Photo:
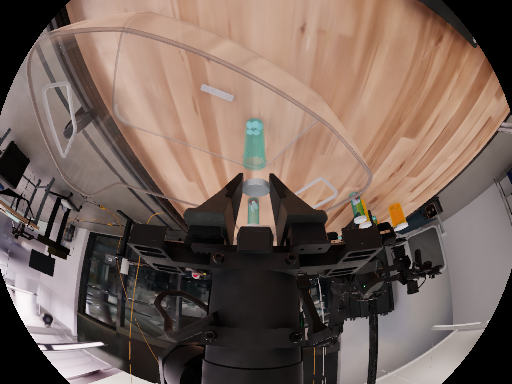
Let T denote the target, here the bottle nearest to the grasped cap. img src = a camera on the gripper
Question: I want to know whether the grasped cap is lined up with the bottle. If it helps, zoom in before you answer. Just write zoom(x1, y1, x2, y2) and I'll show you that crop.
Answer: zoom(200, 120, 300, 220)
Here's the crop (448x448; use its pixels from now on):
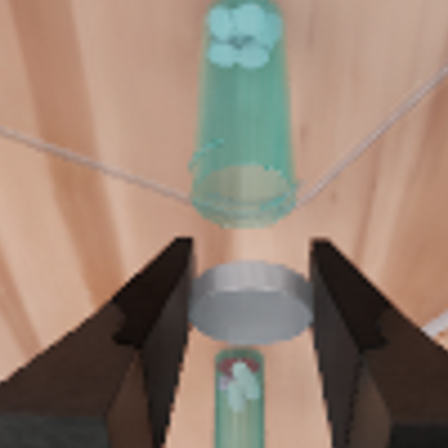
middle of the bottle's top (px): [243, 198]
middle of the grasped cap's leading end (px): [251, 292]
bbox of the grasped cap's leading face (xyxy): [189, 259, 313, 320]
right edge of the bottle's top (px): [297, 197]
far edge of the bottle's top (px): [244, 230]
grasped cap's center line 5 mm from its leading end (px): [251, 312]
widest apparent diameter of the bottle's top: 107 px
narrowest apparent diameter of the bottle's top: 68 px
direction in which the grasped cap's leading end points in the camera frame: [0.01, -0.89, 0.46]
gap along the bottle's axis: 16 mm
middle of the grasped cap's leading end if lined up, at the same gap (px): [243, 260]
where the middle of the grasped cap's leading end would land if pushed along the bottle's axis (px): [251, 230]

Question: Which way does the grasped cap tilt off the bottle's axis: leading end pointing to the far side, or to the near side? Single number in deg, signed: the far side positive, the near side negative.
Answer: -4

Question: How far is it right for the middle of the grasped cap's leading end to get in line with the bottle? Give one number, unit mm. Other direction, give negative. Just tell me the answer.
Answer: -2

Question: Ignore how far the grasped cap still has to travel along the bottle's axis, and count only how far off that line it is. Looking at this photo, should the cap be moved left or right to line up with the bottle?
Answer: It should be moved left.

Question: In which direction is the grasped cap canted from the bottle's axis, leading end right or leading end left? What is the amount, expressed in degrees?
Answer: 1 deg right

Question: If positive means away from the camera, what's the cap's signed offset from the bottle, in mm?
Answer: +11 mm
